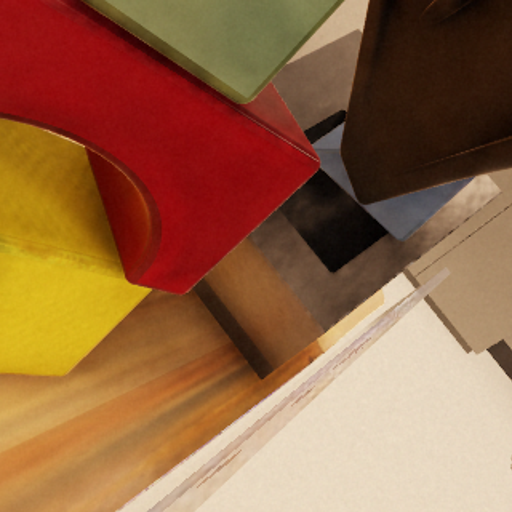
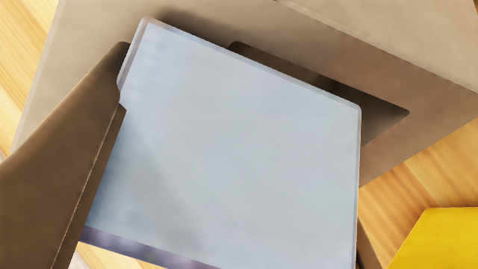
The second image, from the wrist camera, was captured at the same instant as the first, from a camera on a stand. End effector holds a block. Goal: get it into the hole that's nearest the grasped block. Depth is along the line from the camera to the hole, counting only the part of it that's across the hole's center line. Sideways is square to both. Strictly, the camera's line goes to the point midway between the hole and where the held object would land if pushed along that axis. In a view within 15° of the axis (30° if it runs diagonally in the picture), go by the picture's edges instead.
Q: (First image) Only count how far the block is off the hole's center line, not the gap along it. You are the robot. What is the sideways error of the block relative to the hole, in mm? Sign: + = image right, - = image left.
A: +5.9 mm

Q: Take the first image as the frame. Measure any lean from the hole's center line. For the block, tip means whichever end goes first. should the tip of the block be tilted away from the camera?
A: yes

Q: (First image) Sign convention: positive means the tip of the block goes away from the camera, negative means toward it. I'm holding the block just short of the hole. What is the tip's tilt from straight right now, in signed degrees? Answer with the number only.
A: -8

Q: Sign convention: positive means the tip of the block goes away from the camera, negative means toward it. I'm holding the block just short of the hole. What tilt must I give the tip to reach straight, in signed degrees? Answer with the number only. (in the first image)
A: 8

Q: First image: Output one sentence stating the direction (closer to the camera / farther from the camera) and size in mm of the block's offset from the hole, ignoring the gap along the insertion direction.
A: The block is 9.9 mm farther from the camera.

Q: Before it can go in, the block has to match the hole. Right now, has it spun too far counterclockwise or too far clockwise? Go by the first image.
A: counterclockwise

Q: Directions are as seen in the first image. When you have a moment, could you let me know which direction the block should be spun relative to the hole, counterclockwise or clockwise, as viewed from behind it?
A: Clockwise

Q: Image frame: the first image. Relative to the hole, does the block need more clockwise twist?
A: Yes.
